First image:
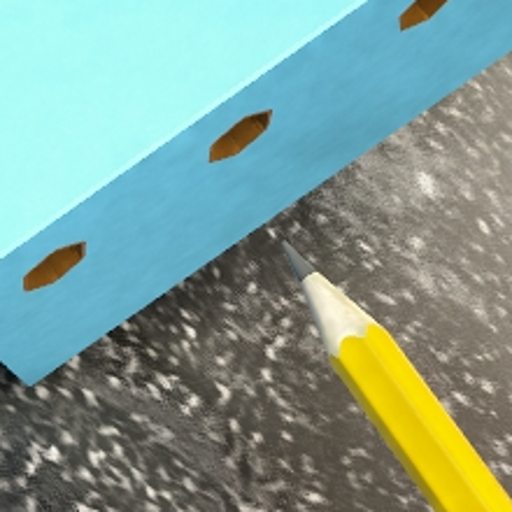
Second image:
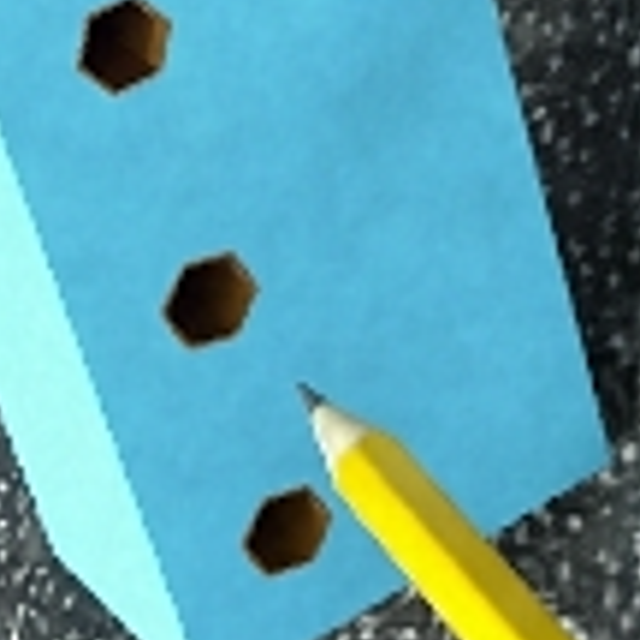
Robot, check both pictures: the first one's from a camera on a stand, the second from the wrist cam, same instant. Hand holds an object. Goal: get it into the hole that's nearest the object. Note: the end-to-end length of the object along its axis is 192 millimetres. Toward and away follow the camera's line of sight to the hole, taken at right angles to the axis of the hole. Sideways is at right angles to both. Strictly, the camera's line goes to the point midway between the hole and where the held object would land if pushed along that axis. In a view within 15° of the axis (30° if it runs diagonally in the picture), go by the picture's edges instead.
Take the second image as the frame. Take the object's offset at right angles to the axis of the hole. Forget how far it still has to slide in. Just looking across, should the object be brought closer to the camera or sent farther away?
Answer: closer
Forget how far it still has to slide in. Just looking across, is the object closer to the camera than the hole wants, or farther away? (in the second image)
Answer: farther away
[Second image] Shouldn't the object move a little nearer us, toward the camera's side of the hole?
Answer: Yes
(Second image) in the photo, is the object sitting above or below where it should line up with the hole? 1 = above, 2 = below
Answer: 2
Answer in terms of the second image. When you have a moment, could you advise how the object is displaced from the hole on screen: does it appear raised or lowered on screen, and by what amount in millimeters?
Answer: Lowered, 0.8 mm
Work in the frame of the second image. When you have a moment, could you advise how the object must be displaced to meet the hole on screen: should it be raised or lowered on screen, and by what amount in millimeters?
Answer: Raised, 0.8 mm
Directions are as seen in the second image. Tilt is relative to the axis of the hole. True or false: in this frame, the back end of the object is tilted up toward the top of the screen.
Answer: False
